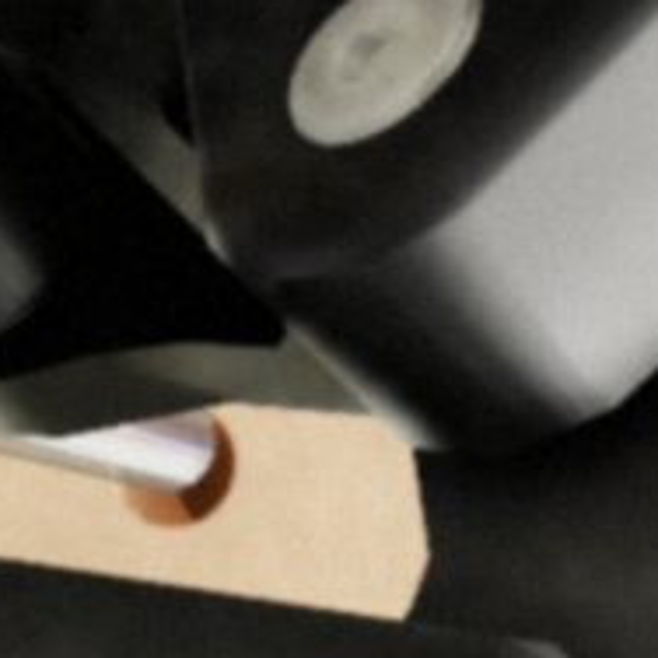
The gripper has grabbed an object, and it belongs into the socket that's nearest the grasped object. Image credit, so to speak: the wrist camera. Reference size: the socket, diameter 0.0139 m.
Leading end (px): (165, 440)
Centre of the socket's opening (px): (170, 462)
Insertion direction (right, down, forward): [0.37, 0.09, 0.93]
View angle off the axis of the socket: 15°
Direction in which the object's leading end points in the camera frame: [0.37, 0.09, 0.93]

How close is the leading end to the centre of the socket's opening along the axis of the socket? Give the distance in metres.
Hard to tell from nearly end-on: about 0.0220 to 0.0580 m. A side view would help.
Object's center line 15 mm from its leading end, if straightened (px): (125, 429)
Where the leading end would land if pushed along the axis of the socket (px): (230, 458)
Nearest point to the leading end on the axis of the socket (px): (101, 445)
